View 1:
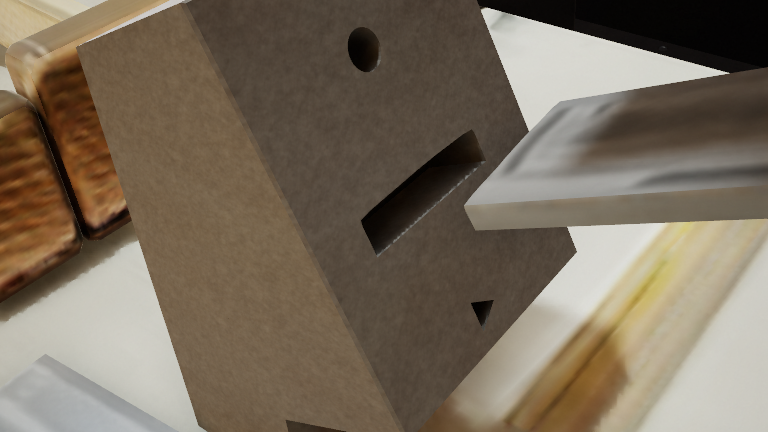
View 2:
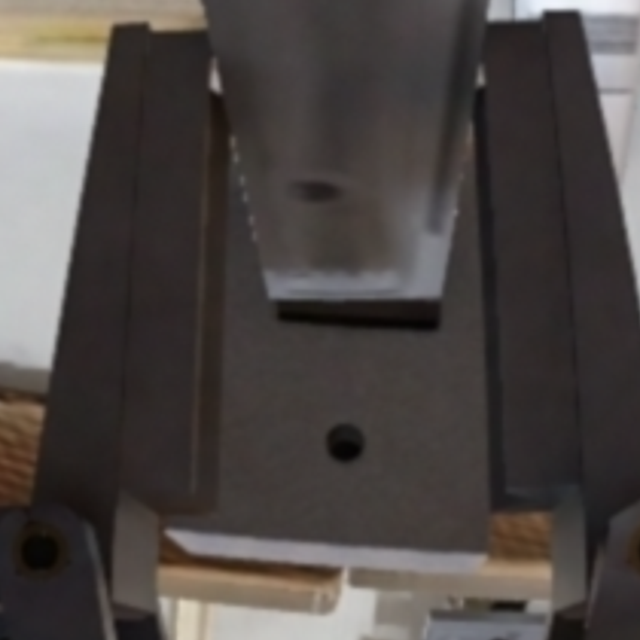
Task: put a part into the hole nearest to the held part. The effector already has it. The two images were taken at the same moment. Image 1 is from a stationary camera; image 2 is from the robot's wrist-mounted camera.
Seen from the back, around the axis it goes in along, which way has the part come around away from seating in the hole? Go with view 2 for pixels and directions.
Counterclockwise
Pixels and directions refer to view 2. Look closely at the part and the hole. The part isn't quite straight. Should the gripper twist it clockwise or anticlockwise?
clockwise
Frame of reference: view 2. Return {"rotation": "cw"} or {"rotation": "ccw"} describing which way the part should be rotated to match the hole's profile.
{"rotation": "cw"}
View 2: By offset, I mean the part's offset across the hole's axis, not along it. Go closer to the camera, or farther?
Farther.
